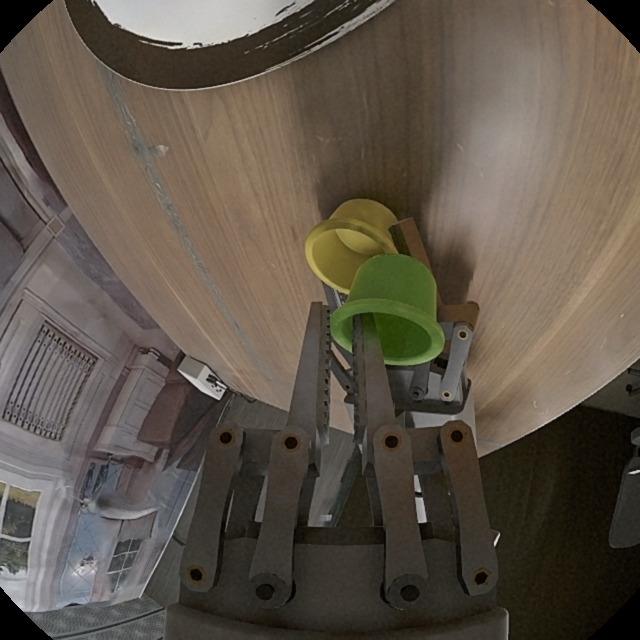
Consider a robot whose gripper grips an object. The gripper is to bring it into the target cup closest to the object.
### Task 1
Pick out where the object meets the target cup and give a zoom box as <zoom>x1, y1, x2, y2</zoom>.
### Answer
<zoom>290, 130, 570, 410</zoom>
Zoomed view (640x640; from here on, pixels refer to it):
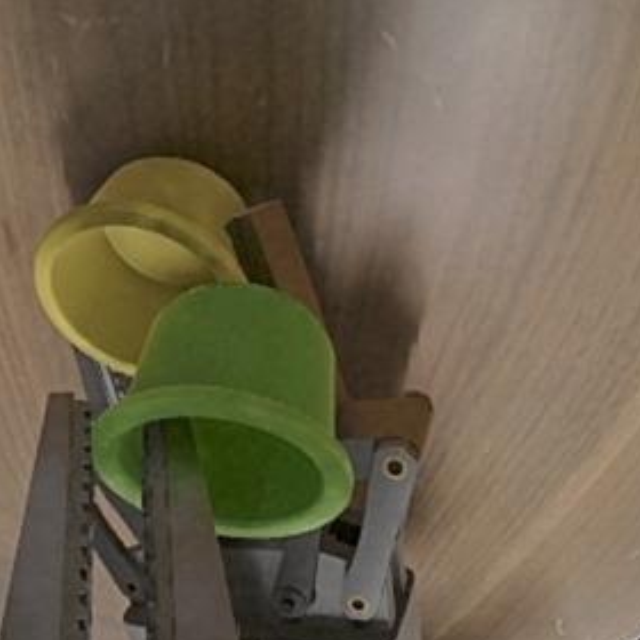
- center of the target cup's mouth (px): (137, 304)
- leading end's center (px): (243, 341)
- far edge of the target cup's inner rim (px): (121, 362)
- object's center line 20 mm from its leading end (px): (229, 418)
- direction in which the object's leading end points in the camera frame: [0.28, -0.83, 0.48]
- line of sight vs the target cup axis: 47°
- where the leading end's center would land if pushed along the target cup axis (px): (251, 313)
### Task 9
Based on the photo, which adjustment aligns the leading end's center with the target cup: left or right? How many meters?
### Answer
left, 0.0253 m
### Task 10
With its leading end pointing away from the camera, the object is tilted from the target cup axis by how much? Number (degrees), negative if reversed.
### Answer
-3
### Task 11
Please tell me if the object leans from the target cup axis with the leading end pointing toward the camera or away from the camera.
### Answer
toward
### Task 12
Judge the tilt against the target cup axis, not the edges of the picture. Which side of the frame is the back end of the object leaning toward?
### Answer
Right
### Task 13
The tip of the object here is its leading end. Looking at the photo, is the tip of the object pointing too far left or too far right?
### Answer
It's pointing too far left.
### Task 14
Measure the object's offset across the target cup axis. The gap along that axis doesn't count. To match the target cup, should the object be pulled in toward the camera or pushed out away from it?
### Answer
Pushed out
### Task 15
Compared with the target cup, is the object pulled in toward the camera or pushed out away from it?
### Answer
Pulled in
